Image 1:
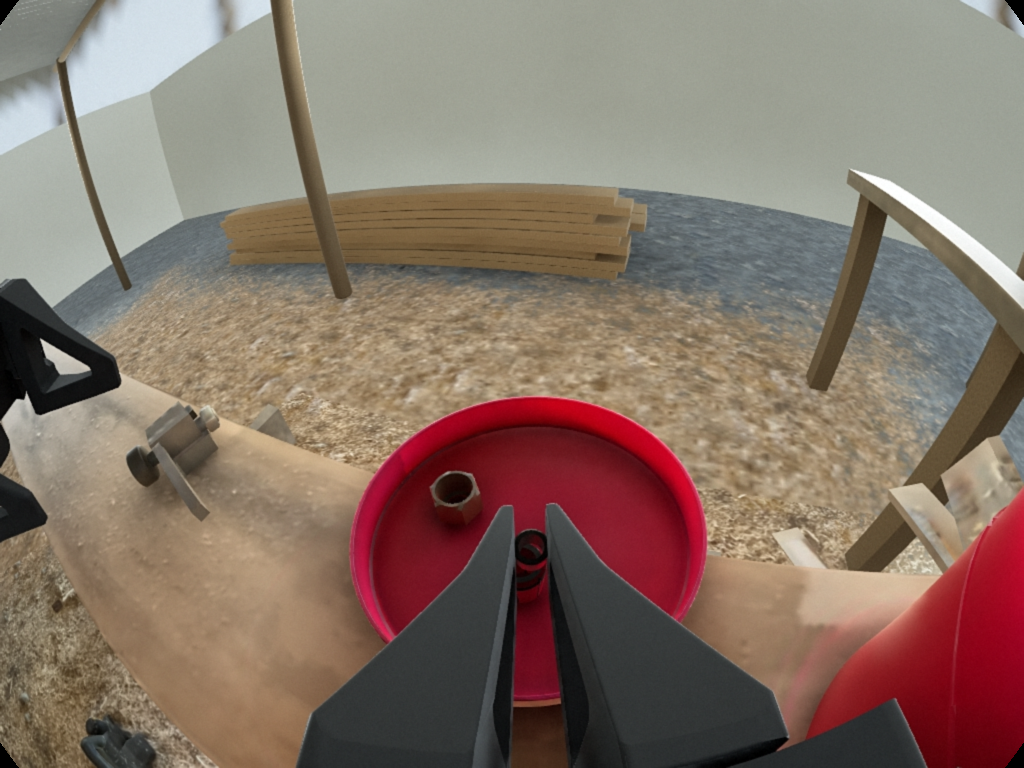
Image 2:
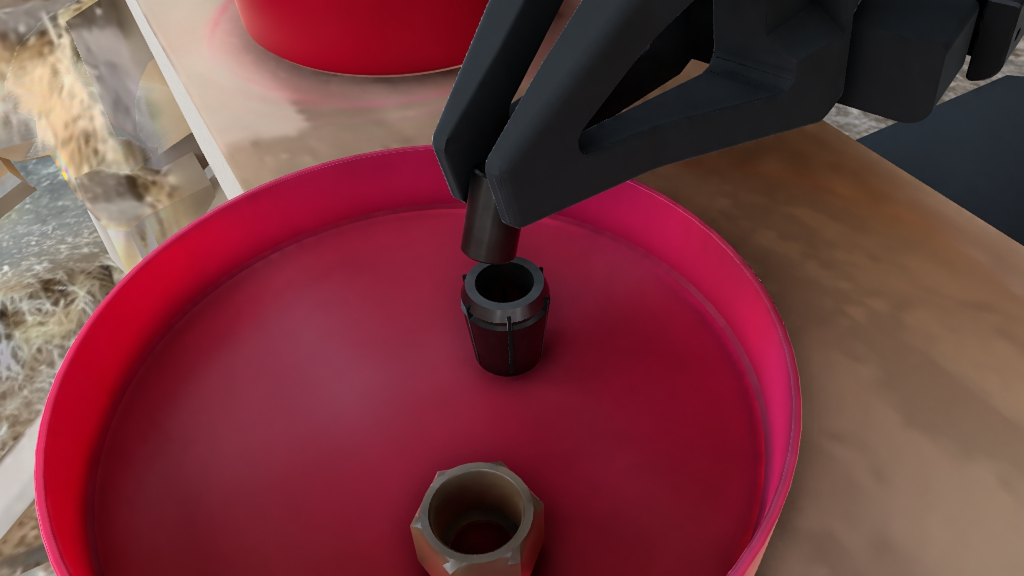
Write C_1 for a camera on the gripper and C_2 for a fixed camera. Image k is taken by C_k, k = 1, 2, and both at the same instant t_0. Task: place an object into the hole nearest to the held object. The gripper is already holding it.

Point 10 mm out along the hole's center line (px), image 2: [501, 237]
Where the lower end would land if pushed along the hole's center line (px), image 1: [531, 561]
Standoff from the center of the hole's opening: 4.7 mm
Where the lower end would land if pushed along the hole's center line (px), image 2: [489, 272]
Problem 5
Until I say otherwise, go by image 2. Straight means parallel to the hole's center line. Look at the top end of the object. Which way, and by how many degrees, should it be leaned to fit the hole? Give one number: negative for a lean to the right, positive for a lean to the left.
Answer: +12°
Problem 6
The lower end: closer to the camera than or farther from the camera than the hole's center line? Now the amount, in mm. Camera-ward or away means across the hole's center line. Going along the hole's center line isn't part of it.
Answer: 2.5 mm farther
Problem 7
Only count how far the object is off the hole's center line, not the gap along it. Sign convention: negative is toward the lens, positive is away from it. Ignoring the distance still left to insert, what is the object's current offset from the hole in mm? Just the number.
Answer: 2.5
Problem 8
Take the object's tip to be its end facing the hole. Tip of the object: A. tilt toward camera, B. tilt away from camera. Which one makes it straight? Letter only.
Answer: B
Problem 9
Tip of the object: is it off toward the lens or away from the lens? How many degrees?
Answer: Toward the lens, 16°
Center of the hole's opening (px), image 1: [519, 562]
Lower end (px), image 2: [488, 252]
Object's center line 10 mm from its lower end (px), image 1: [531, 549]
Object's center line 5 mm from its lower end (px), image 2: [492, 225]
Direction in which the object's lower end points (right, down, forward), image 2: [-0.16, 0.87, 0.46]
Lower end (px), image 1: [531, 554]
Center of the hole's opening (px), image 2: [504, 281]
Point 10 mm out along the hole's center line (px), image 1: [517, 546]
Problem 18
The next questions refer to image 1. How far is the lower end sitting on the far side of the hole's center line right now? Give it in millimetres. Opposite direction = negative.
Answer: -0.4
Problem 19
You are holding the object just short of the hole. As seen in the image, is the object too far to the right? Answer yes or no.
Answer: Yes
